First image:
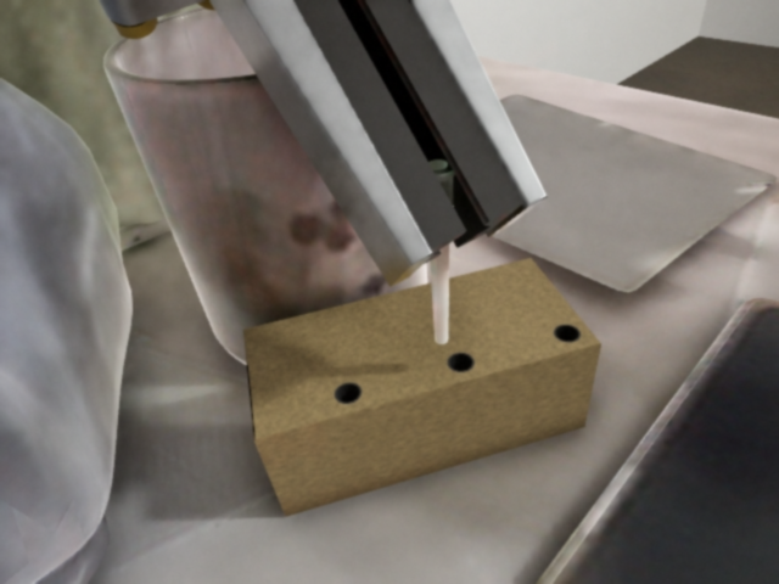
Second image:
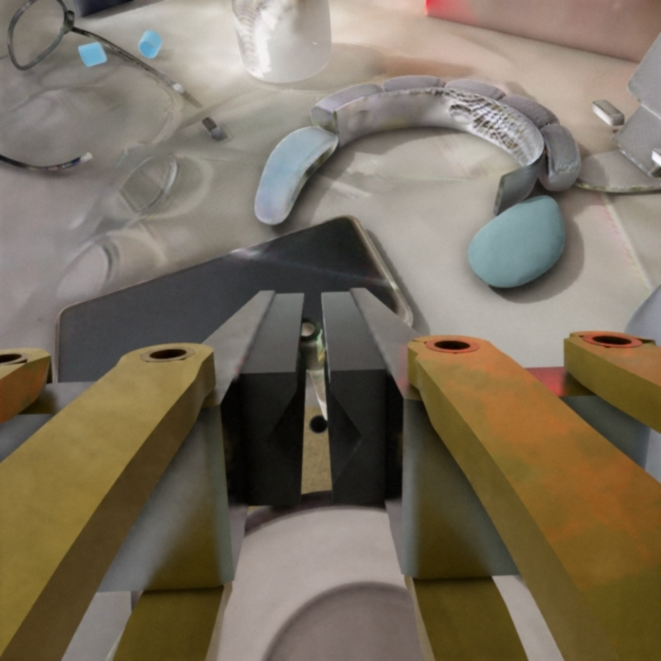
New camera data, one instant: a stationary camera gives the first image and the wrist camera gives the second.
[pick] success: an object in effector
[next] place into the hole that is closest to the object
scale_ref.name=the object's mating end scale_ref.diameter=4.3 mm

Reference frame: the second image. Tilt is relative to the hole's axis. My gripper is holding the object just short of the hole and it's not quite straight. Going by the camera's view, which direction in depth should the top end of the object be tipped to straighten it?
Toward the camera
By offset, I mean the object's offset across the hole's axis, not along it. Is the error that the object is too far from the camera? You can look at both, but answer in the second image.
No
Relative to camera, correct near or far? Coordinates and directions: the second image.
Far
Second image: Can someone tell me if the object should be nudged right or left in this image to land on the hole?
It should be nudged left.
